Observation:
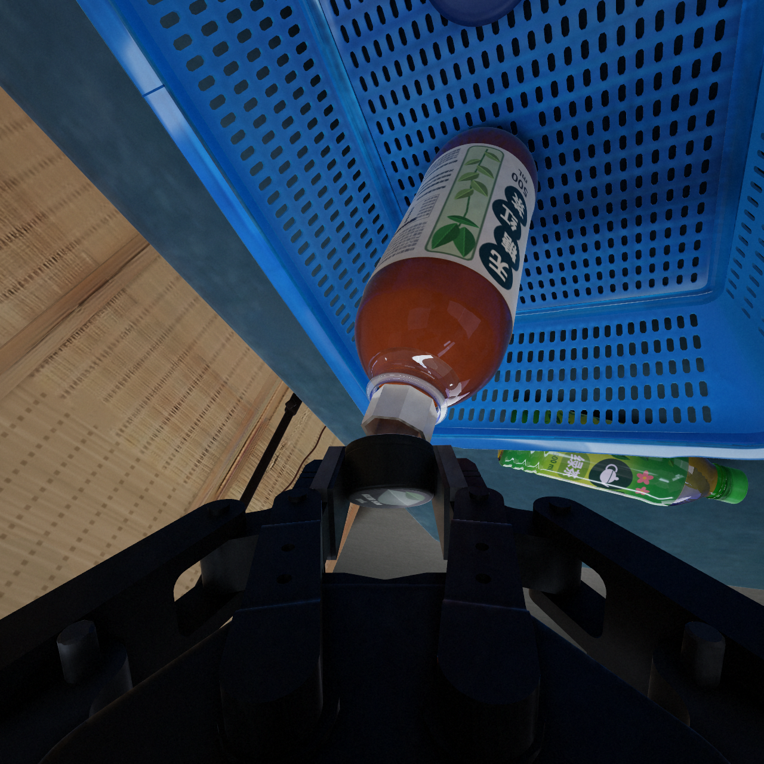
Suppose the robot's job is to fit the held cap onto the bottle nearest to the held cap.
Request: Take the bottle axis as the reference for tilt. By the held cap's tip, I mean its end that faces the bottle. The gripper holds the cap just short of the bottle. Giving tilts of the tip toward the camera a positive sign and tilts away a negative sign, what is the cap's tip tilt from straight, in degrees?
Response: +6°
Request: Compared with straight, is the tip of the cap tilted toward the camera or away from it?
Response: The tip is tilted 6° toward the camera.
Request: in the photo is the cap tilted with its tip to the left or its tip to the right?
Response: left
